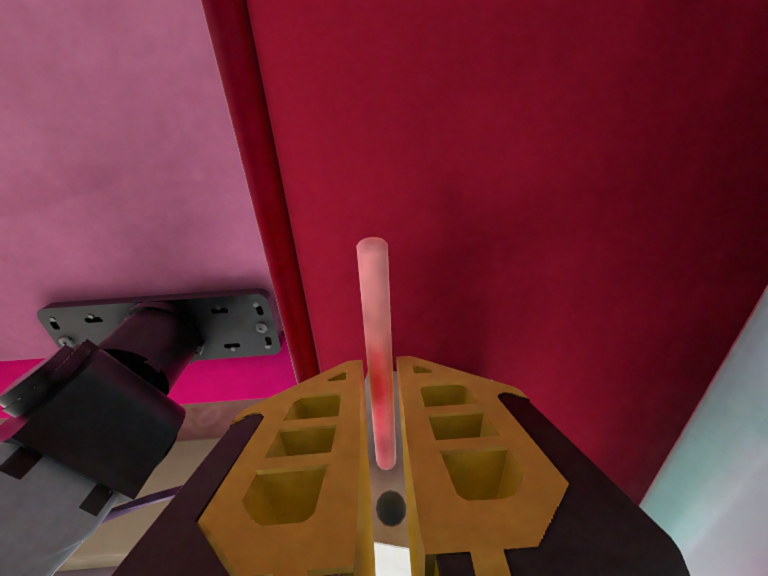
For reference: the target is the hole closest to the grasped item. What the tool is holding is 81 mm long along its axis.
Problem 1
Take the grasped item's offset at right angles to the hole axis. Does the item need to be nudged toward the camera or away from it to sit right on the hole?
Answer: Toward it
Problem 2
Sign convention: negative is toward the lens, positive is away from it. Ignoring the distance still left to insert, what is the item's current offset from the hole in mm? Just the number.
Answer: 13.4
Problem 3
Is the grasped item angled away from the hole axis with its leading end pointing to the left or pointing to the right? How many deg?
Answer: 0°
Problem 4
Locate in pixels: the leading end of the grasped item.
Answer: (386, 460)
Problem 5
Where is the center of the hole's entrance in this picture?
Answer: (391, 507)
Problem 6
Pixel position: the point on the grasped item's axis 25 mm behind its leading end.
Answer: (383, 411)
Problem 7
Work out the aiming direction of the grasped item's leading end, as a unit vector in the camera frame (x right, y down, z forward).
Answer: [0.04, 0.86, 0.50]
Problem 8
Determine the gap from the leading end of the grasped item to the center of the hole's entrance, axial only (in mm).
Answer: 4.1 mm
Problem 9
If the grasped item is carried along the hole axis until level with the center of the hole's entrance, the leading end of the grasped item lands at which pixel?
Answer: (386, 466)
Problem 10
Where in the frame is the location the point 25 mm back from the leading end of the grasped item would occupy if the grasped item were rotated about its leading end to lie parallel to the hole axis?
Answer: (382, 411)
